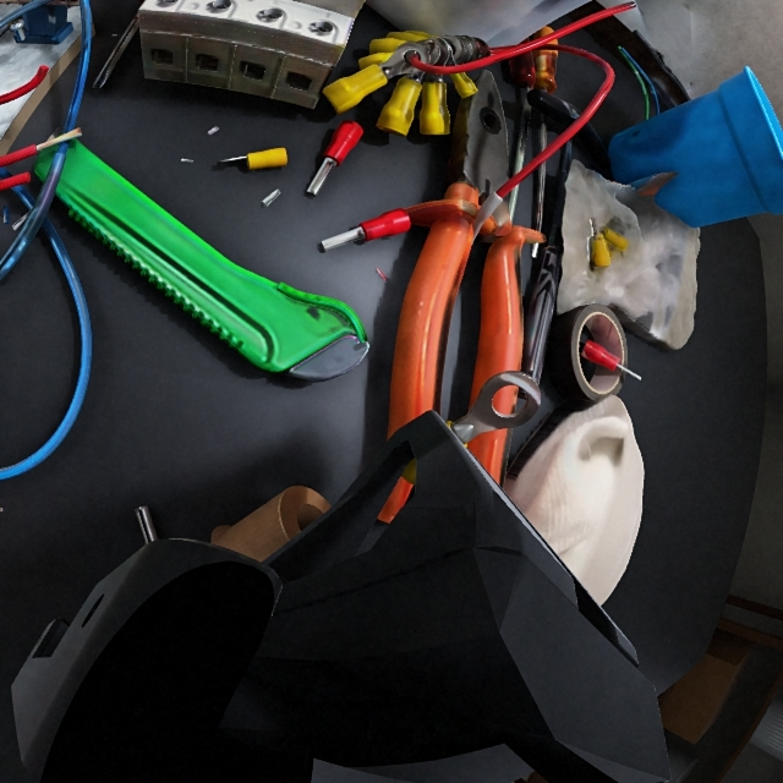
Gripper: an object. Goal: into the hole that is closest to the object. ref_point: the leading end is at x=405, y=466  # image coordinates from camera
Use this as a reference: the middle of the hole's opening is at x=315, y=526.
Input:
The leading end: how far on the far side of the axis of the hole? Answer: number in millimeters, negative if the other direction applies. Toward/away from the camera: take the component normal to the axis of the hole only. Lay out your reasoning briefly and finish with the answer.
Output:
Leading end at x=405, y=466, hole at x=315, y=526
Gap along the axis ≈ 31.7 mm
Pushed straight in, it lands at x=329, y=514
Its miss has a component of 17.5 px further from the camera
Scale that way ≈ 1.77 px/mm
Offset = 17.5 / 1.77 = 9.9 mm
Answer: 9.9

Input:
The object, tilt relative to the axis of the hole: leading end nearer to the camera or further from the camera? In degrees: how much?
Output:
5° further
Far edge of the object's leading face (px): x=413, y=462
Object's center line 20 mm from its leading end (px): x=461, y=432
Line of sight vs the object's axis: 64°
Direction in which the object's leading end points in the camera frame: [-0.75, 0.55, 0.37]
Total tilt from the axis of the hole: 5°
